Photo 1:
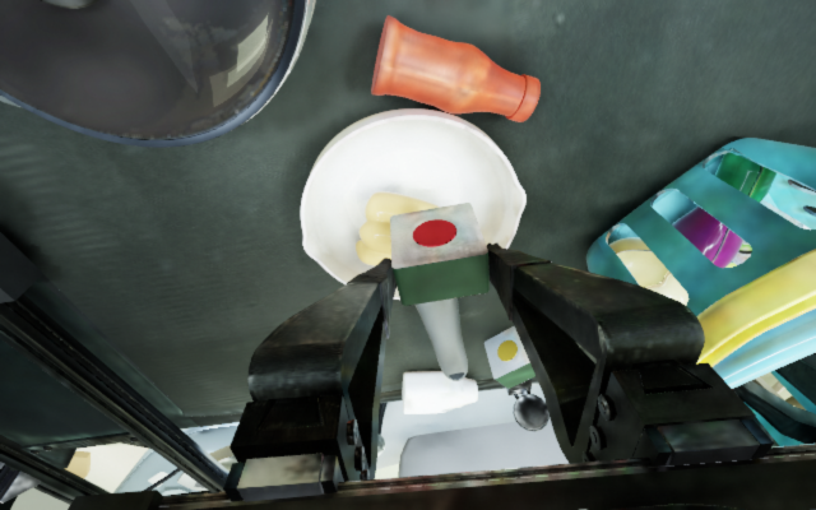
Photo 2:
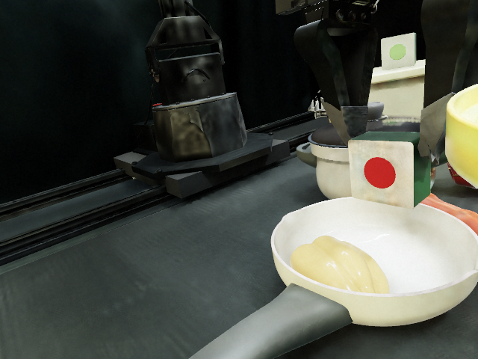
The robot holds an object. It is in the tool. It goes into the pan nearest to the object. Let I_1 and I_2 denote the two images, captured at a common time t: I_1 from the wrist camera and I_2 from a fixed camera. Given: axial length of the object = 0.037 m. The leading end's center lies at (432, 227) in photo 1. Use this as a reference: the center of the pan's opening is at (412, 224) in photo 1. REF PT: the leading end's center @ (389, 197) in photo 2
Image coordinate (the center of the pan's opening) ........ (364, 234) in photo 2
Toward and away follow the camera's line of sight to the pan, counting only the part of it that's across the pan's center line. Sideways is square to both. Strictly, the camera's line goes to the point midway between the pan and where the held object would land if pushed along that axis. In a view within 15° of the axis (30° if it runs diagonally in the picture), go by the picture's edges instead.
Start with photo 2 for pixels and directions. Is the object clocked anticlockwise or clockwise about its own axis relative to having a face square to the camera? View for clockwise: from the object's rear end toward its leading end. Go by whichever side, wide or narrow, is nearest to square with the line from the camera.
clockwise

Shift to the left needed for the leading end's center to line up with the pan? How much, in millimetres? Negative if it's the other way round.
14.5

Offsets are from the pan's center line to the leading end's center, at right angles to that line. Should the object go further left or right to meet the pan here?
left

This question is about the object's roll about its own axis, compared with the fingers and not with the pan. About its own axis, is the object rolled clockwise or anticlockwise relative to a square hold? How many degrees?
4° anticlockwise

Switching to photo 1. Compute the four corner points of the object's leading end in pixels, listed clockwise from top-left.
(390, 215), (470, 201), (472, 238), (398, 250)

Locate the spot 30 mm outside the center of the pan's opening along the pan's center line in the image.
(416, 260)

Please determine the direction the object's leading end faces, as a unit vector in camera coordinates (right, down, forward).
[-0.06, -0.63, 0.77]

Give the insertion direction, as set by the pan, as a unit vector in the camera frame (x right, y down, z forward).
[-0.07, -0.64, 0.77]

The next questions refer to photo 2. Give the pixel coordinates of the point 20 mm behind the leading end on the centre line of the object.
(388, 164)

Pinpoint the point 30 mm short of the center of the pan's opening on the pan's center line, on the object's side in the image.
(362, 189)

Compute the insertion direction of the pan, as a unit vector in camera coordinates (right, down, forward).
[0.17, 0.94, 0.31]

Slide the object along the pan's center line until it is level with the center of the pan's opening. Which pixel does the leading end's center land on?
(390, 230)

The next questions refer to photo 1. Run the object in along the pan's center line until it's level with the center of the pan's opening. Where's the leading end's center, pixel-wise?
(427, 202)
